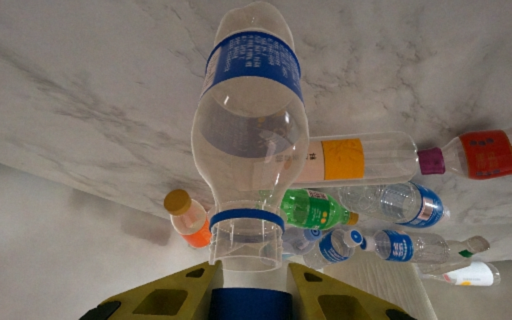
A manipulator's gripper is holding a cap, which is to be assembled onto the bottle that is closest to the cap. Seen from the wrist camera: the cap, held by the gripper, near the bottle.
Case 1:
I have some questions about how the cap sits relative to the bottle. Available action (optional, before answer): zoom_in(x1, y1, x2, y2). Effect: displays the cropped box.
zoom_in(180, 170, 330, 320)
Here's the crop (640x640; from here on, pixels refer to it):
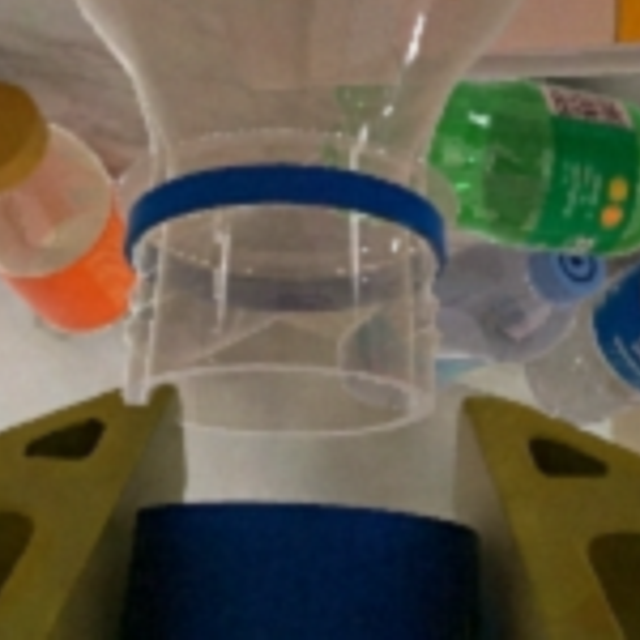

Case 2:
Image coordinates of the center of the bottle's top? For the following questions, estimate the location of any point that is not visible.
(280,407)

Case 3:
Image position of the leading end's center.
(300,529)

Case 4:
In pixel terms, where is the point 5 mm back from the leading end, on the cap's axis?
(296,605)

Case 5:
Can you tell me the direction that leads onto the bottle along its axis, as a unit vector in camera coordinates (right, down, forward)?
[0.03, -0.80, 0.60]

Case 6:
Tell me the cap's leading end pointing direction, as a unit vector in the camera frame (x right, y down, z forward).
[0.04, -0.79, 0.61]

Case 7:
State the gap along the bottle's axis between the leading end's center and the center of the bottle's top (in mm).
7.8

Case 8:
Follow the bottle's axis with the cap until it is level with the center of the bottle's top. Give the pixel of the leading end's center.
(304,421)

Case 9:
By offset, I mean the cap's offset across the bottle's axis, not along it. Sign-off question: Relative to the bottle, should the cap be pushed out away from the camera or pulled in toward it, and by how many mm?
In toward the camera, 4.9 mm

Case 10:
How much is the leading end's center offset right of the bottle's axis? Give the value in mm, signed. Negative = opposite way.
+2.0

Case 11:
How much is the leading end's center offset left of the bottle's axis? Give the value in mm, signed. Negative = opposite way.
-2.0

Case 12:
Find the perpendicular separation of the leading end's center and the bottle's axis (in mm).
5.3
